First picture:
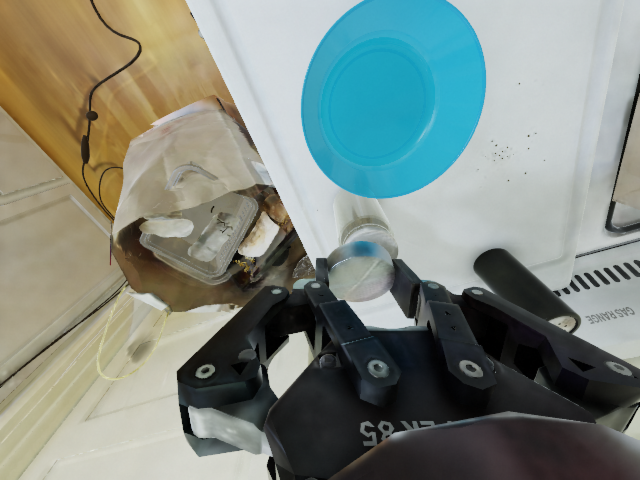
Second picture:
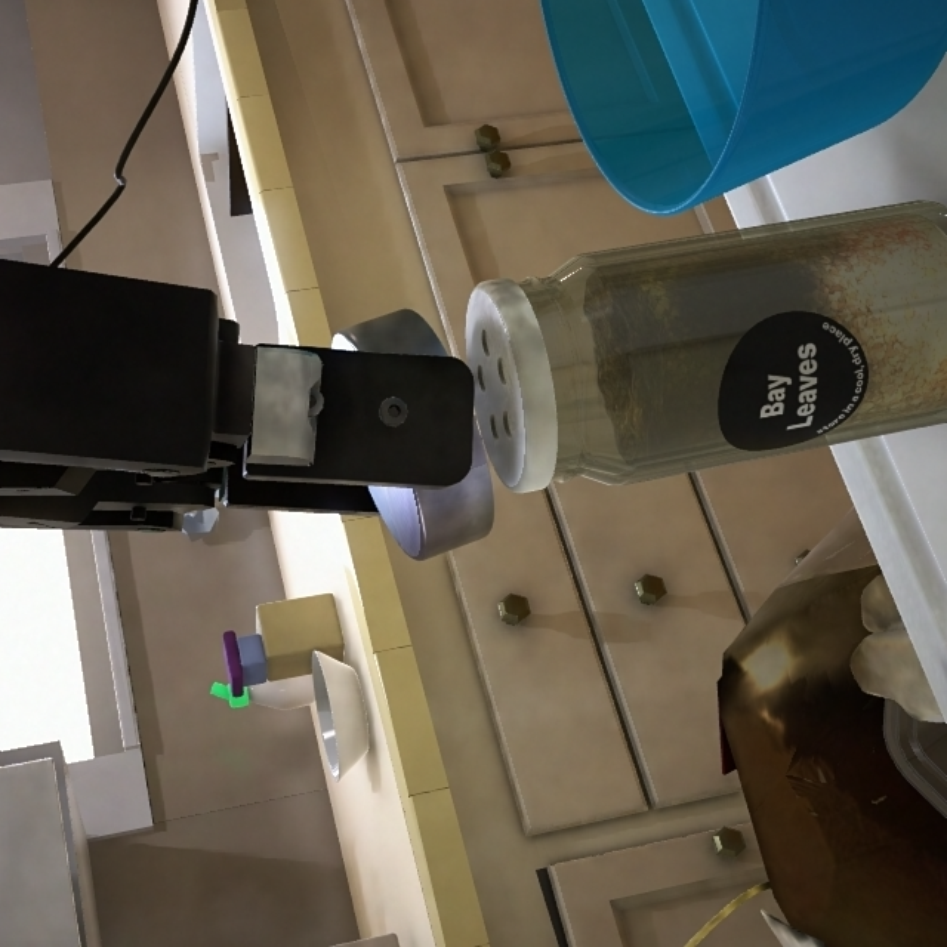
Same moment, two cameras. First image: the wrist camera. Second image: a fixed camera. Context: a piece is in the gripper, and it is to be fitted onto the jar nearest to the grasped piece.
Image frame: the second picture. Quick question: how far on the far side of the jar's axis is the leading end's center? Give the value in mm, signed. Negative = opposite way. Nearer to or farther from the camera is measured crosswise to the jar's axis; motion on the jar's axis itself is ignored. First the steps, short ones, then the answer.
The second picture: leading end at (445, 422), jar at (494, 388)
The first picture: leading end at (357, 265), jar at (370, 255)
Let g be the gap along the axis, d the offset away from the second picture's camera, and s the offset downward in the second picture
s ≈ 4.5 mm
In the second picture it looks 9.9 mm out along the axis: 0.97 g + 0.24 d = 9.9
In the first picture it looks -10.5 mm across the axis (right is positive): -0.87 d - 0.49 s = -10.5
Solving: g = 7.8 mm, d = 9.5 mm
So: 9.5

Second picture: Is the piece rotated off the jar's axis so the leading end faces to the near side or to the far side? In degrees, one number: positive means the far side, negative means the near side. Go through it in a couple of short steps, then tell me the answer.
If it were straight, the piece would be seen about 78° from end-on
It's seen about 76° from end-on
Its tail end leans 78 - 76 = 2° to the near side, so its leading end points to the far side
So: 2

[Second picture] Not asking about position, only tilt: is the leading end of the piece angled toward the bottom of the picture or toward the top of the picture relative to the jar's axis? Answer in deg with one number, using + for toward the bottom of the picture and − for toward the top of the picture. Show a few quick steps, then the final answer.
Leading end at (445, 422)
10 mm back along its center line: (395, 440)
If it were straight, that would be at (393, 432)
The difference has a component of 8.7 px toward the bottom of the picture
At about 5.47 px/mm, that's 8.7 / 5.47 = 1.6 mm
Its tail end leans asin(1.6 / 10) = 9° that way, so its leading end points toward the top of the picture
So: -9

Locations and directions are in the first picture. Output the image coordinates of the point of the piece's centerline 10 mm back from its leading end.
(359, 276)

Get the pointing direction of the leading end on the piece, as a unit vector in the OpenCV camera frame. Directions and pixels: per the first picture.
[-0.01, -0.65, 0.76]

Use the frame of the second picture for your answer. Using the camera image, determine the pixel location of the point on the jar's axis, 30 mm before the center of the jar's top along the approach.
(330, 417)

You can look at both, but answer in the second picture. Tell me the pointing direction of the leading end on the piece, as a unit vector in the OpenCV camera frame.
[0.91, -0.33, 0.24]

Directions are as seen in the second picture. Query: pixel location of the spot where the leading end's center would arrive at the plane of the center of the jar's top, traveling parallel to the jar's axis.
(486, 415)

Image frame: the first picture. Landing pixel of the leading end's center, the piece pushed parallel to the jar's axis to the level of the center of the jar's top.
(356, 258)
